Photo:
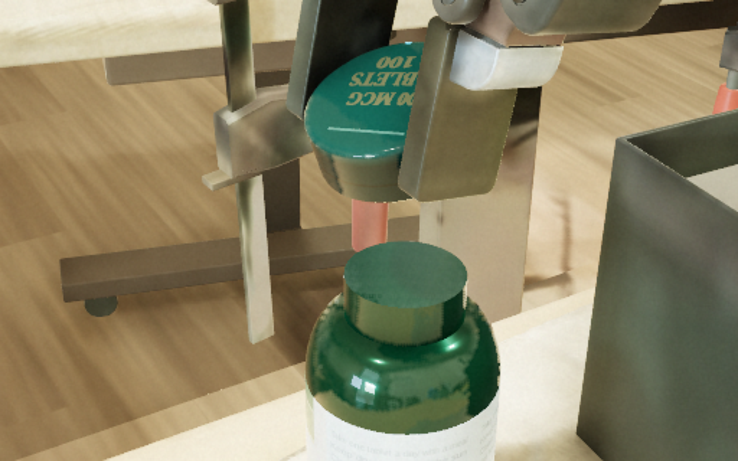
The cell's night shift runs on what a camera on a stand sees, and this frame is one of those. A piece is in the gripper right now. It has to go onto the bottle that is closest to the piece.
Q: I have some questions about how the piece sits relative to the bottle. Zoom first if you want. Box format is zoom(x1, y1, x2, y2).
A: zoom(180, 0, 630, 450)
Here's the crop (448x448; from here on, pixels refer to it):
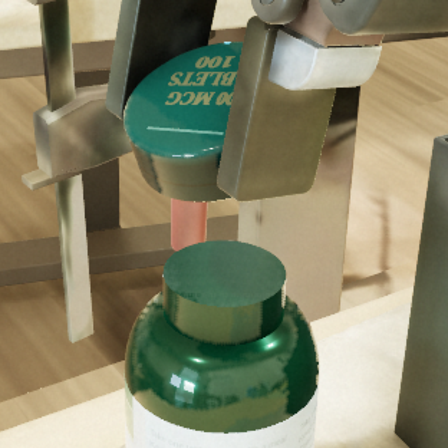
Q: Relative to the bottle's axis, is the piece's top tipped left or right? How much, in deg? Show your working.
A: Lower end at (224, 142)
10 mm back along its center line: (213, 108)
If it were straight, that would be at (225, 102)
The difference has a component of 12.3 px left
At about 4.56 px/mm, that's 12.3 / 4.56 = 2.7 mm
Its top leans asin(2.7 / 10) = 16° that way, so its lower end points right
Answer: 16 degrees left
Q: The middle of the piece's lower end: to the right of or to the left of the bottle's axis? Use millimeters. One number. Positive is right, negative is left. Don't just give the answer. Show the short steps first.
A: Lower end at (224, 142), bottle at (224, 272)
Gap along the axis ≈ 39.6 mm
Pushed straight on, it lands at (220, 290)
Its miss has a component of 3.9 px left
Scale that way ≈ 4.1 px/mm
Offset = 3.9 / 4.1 = 1.0 mm
Answer: -1.0
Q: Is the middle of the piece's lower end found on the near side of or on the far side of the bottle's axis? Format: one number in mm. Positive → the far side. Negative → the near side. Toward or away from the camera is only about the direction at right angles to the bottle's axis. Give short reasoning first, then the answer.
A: Lower end at (224, 142), bottle at (224, 272)
Gap along the axis ≈ 39.6 mm
Pushed straight on, it lands at (220, 290)
Its miss has a component of 18.1 px to the near side
Scale that way ≈ 2.25 px/mm
Offset = 18.1 / 2.25 = 8.0 mm
Answer: -8.0
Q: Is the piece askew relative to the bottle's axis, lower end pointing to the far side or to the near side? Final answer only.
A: Far side
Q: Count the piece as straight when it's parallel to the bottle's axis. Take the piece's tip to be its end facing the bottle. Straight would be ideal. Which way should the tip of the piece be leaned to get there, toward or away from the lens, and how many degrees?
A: Toward the lens, 12°
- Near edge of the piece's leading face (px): (228, 200)
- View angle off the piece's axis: 53 degrees
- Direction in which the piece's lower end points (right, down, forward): [0.27, 0.71, 0.65]
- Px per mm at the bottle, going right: 4.1
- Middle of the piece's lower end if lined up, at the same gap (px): (229, 127)
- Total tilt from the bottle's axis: 20 degrees
